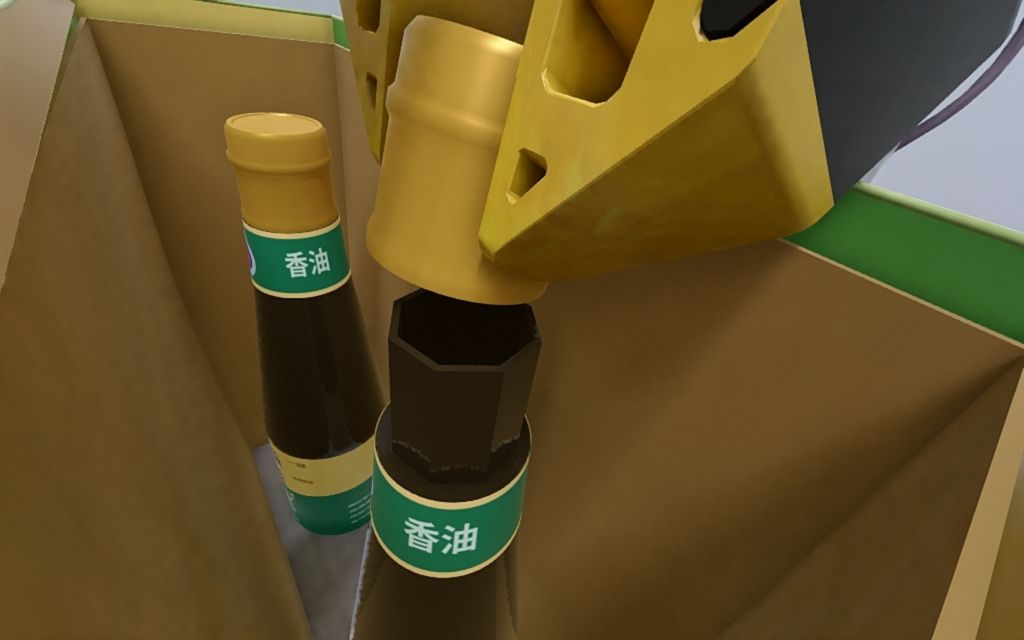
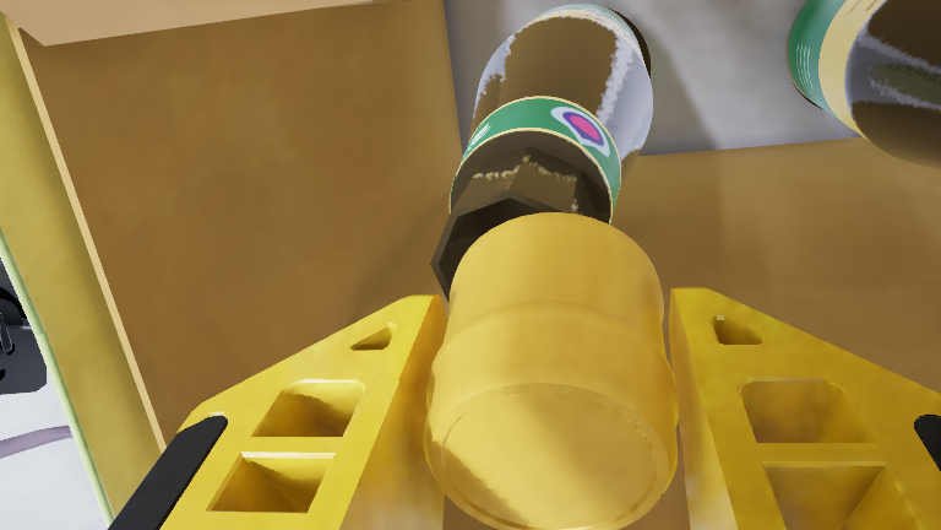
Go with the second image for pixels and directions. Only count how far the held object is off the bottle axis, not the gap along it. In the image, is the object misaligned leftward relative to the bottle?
No
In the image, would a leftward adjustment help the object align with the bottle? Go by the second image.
Yes
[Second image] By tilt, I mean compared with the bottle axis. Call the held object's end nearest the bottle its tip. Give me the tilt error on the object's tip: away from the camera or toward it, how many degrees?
Toward the camera, 12°
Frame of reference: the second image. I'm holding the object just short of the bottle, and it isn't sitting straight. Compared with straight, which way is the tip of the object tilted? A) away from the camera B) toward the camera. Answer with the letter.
B
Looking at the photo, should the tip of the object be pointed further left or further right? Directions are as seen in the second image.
It should be pointed further right.
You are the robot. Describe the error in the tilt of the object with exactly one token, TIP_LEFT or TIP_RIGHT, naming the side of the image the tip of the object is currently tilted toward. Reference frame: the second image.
TIP_LEFT
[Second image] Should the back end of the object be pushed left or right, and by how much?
Left, 6°
